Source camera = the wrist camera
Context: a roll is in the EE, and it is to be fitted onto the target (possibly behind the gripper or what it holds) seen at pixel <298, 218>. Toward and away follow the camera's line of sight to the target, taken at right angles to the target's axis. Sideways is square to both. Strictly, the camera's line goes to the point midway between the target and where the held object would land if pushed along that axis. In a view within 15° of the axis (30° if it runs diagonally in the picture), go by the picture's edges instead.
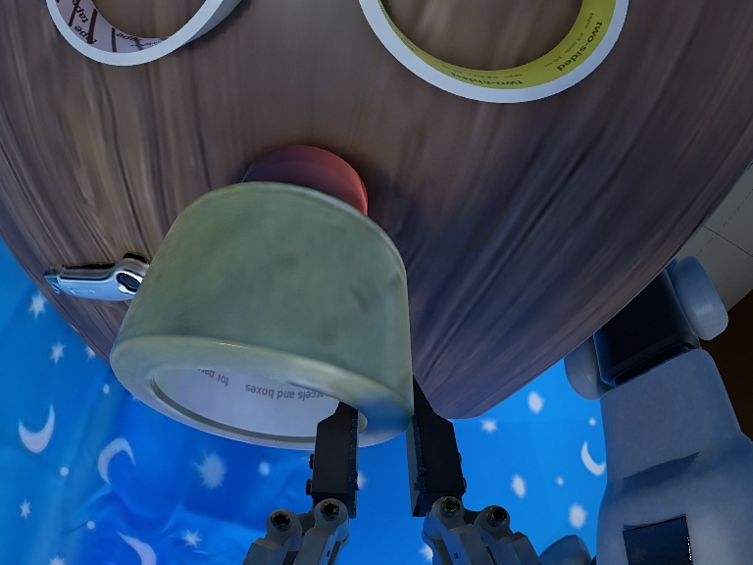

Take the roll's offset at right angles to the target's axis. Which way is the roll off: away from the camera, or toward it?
away

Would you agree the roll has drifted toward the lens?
No

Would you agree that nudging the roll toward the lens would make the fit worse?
No

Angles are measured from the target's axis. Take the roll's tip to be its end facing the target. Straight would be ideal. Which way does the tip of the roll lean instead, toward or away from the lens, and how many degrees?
Away from the lens, 1.8°

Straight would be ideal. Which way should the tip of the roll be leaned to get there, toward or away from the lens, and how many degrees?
Toward the lens, 1.8°

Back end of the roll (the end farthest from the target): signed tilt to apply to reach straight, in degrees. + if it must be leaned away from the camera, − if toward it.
1.8°
